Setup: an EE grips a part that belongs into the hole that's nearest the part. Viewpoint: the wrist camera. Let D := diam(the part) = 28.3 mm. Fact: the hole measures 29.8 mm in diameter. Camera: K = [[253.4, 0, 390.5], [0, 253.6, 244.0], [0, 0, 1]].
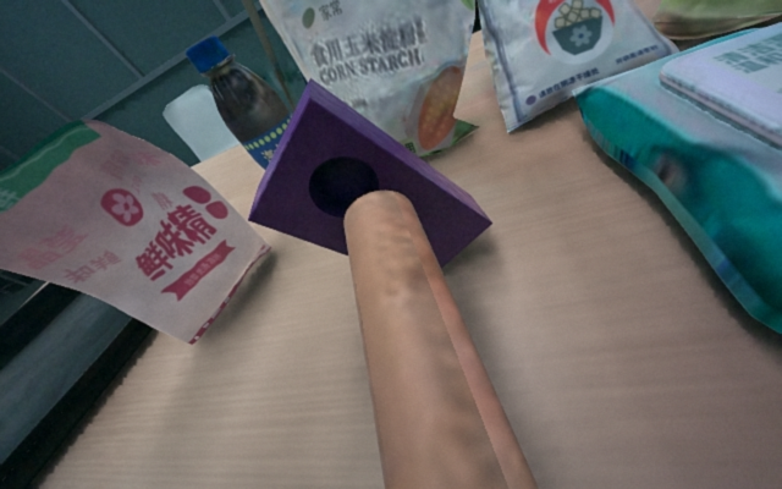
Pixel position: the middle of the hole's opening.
x=345, y=189
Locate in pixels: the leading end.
x=379, y=218
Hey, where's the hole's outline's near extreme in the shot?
x=336, y=157
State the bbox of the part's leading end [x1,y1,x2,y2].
[343, 188, 413, 242]
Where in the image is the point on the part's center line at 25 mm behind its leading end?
x=393, y=267
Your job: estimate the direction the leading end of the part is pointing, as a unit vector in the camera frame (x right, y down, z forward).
[-0.23, -0.73, 0.64]
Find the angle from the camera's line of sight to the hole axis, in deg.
31
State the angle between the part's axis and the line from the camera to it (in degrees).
44
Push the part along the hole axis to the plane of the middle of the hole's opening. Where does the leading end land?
x=372, y=194
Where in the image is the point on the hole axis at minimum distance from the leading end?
x=349, y=214
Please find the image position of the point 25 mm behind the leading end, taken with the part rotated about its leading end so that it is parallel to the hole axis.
x=392, y=264
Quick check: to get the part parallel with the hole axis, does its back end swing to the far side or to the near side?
near side
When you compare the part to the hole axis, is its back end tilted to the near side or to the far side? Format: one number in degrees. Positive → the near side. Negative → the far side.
-4
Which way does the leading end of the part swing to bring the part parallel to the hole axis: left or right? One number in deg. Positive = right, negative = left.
1
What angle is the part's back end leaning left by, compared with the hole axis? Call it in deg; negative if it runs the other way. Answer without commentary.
-1
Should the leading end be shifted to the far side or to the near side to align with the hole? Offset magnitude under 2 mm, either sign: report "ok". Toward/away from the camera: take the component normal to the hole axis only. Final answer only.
near side
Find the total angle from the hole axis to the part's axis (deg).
4
